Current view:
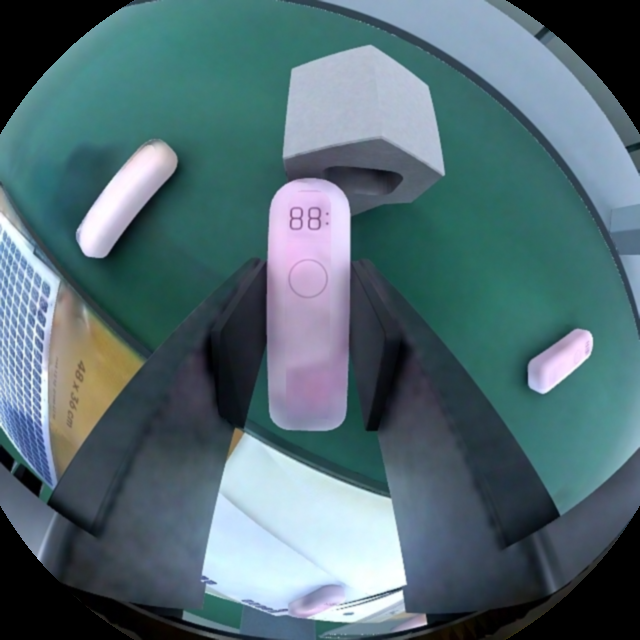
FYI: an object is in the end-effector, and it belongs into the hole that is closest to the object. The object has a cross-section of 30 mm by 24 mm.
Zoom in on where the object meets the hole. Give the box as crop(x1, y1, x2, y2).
crop(140, 100, 520, 480)
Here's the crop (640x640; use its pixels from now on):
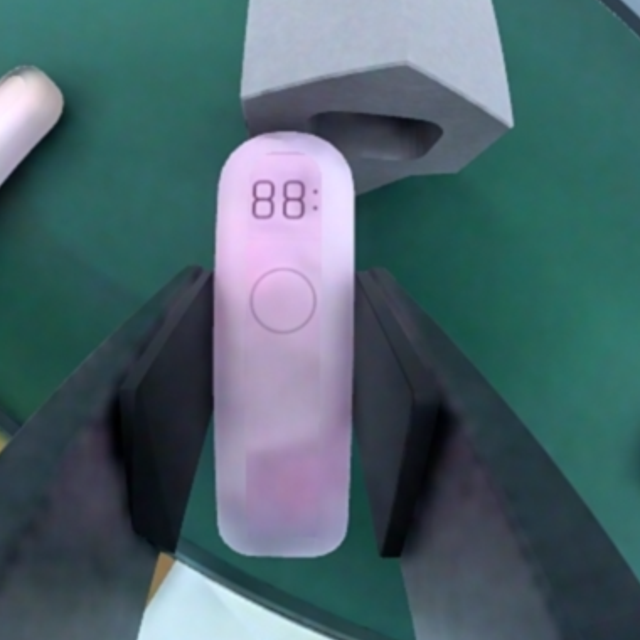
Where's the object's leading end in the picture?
(287, 144)
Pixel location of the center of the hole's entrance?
(370, 138)
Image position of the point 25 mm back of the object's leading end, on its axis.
(285, 242)
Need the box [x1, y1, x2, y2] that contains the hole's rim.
[302, 111, 442, 160]
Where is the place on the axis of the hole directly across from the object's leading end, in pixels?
(370, 145)
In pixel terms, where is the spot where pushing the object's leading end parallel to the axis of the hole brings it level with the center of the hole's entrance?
(287, 136)
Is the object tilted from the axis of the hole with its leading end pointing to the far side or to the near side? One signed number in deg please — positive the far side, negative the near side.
2.0
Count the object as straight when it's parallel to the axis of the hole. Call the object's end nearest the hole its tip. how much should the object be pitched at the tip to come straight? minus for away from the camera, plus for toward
+2.0°
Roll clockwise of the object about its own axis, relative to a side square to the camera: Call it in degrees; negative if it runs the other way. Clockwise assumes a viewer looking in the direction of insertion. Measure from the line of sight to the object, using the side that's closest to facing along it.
-1.4
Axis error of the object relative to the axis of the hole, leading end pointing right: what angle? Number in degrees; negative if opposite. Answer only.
-0.5
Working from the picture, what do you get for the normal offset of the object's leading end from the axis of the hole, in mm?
19.8
